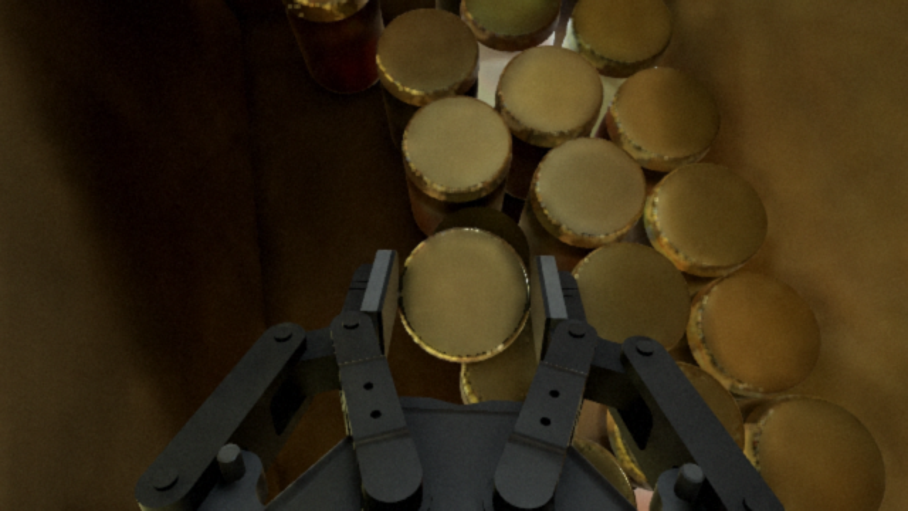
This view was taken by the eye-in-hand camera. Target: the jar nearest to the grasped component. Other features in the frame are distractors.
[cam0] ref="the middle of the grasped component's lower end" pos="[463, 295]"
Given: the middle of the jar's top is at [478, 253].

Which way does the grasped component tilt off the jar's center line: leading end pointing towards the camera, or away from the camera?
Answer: Away
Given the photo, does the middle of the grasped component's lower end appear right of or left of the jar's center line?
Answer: Left
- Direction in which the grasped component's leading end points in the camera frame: [0.01, 0.16, 0.99]
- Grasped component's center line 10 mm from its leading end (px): [464, 292]
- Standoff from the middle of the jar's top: 14 mm
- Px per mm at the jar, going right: 2.4
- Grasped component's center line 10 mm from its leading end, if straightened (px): [464, 288]
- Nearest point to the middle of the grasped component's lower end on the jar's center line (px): [480, 242]
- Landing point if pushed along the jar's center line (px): [463, 303]
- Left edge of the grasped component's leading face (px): [398, 287]
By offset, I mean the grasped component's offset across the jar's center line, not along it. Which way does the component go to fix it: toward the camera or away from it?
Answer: Away from the camera, 22 mm.
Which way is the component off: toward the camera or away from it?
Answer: Toward the camera, 22 mm.
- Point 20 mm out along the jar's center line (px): [481, 237]
